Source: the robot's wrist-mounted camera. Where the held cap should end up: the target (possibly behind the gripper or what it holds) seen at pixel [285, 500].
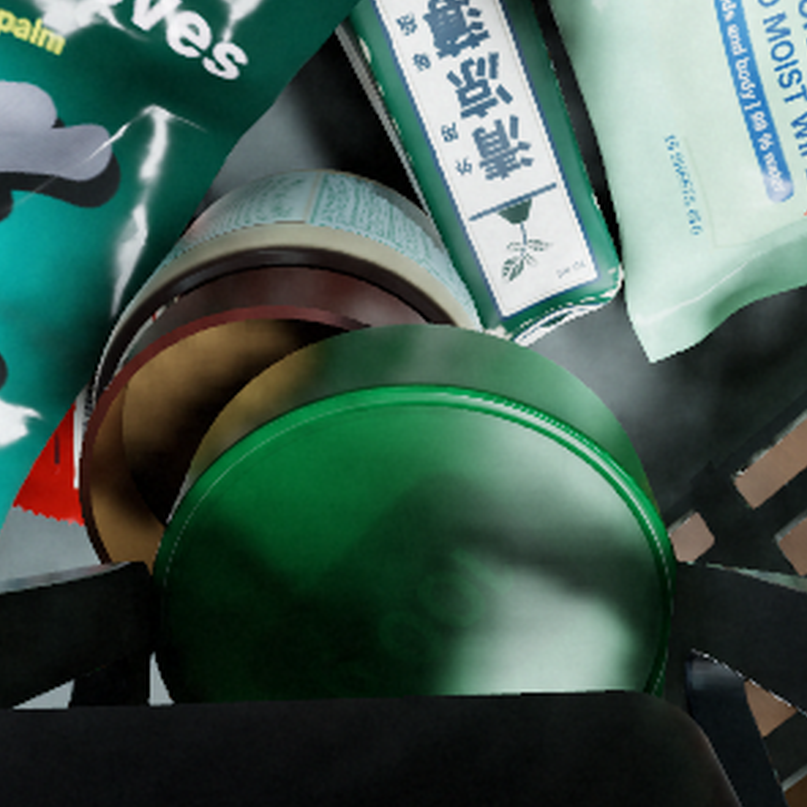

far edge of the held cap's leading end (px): [398, 734]
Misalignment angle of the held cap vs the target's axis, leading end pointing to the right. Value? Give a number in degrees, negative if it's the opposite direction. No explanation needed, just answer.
2
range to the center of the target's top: 15.0 cm
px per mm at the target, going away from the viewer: 6.1
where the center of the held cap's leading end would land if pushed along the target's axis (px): [415, 527]
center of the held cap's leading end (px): [416, 547]
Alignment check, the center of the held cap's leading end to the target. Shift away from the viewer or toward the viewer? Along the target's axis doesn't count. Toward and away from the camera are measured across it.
toward
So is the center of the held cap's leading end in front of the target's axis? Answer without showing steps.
no
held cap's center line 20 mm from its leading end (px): [416, 631]
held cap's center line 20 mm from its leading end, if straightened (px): [420, 633]
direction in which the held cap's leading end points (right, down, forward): [-0.01, -0.40, 0.92]
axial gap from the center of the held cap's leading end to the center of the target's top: 5.5 mm
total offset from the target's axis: 19.5 mm
